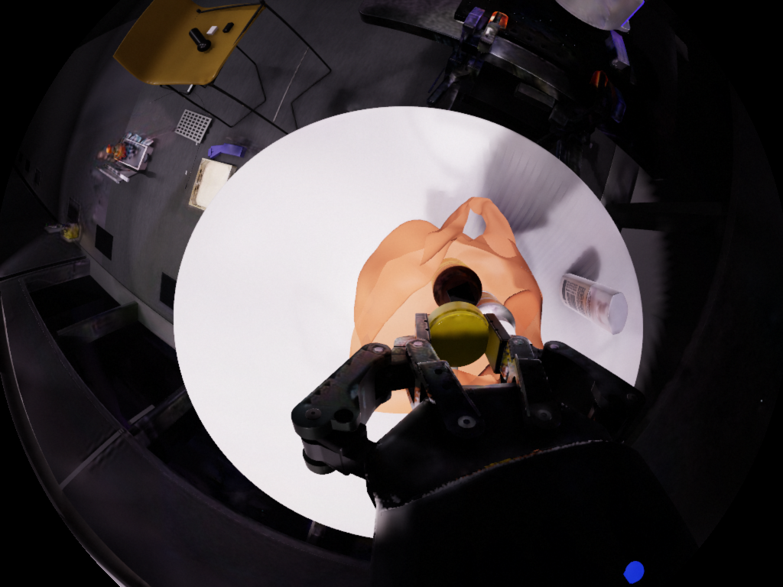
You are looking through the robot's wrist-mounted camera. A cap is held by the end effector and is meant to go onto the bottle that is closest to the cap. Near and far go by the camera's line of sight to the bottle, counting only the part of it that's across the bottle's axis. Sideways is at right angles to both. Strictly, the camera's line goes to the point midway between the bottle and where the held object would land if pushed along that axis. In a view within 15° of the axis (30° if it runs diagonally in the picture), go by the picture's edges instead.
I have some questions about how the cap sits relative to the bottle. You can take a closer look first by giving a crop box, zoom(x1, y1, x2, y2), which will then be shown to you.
zoom(390, 260, 510, 380)
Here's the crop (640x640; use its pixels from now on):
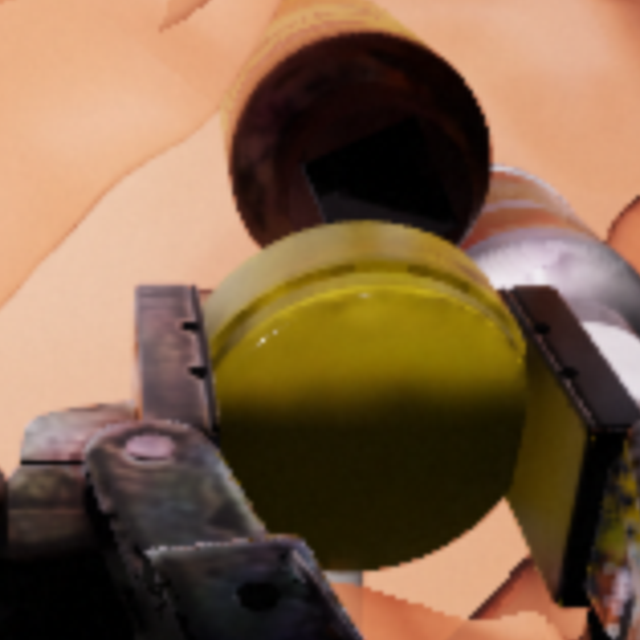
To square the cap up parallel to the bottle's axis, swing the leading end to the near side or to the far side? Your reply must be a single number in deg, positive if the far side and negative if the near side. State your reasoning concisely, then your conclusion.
If it were straight, the cap would be seen about 22° from end-on
It's seen about 34° from end-on
Its rear end leans 34 - 22 = 12° to the far side, so its leading end points to the near side
Final answer: +12
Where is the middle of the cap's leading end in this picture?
(348, 373)
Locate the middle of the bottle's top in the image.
(381, 199)
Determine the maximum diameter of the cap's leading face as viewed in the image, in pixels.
337 px
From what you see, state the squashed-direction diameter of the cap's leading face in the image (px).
279 px
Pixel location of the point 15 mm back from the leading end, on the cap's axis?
(368, 447)
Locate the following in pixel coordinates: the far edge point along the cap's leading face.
(403, 492)
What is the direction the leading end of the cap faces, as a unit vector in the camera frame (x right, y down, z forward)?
[0.05, -0.43, 0.90]
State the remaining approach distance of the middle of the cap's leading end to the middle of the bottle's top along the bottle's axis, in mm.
76.8 mm
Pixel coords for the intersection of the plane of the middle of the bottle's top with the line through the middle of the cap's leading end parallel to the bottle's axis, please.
(296, 209)
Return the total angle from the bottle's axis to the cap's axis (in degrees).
12°
